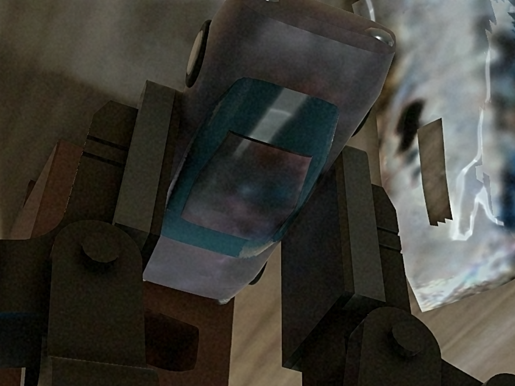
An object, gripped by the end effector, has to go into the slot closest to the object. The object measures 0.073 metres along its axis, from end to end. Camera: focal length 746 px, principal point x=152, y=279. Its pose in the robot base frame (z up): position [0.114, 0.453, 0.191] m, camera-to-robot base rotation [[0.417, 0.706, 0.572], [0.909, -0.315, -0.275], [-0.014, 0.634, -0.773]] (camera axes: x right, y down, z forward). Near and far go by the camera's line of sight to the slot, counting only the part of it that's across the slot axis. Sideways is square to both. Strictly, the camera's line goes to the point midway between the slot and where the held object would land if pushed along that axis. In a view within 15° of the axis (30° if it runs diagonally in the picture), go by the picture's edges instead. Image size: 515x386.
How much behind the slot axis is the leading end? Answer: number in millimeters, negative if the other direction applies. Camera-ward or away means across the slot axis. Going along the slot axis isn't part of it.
9
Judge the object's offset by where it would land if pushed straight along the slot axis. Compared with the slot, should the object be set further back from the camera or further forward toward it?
Further forward
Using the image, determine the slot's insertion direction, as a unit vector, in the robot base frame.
[0.61, -0.75, -0.27]
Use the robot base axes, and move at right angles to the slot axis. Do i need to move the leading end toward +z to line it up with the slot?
yes
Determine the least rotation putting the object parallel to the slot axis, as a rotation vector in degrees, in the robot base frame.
[0, 3, -9]
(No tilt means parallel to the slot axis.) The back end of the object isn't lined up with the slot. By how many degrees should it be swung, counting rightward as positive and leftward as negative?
+9°
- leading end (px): x=174, y=284
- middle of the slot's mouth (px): x=137, y=331
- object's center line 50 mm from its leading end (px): x=263, y=117
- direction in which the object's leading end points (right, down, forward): [-0.28, 0.57, 0.78]
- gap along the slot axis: 11 mm
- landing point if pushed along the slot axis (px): x=153, y=306
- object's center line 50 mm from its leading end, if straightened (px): x=305, y=140
